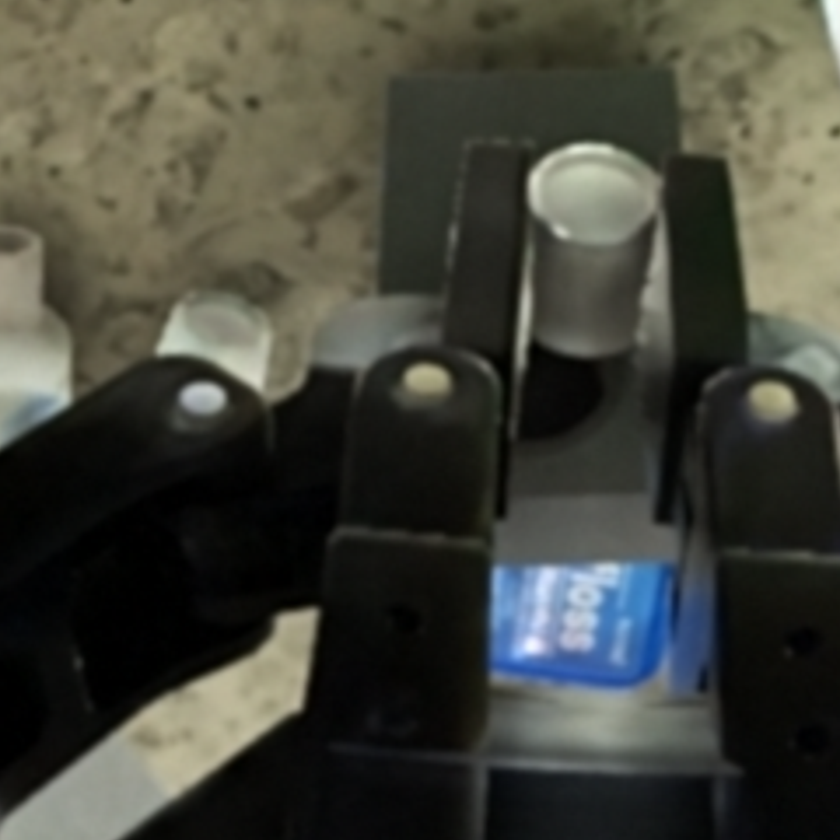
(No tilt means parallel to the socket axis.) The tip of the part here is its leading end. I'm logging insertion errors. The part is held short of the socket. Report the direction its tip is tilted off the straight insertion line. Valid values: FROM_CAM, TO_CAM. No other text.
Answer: TO_CAM
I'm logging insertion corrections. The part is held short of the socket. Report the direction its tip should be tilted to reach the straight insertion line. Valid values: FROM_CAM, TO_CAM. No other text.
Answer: FROM_CAM
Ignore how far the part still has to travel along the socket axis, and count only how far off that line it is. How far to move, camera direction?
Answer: 1.4 mm away from the camera.
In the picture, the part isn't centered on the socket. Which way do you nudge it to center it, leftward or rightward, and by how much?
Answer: Leftward, 7.4 mm
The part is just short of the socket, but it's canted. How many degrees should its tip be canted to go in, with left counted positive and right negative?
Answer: -4°
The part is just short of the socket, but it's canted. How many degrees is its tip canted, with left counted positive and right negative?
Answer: +4°
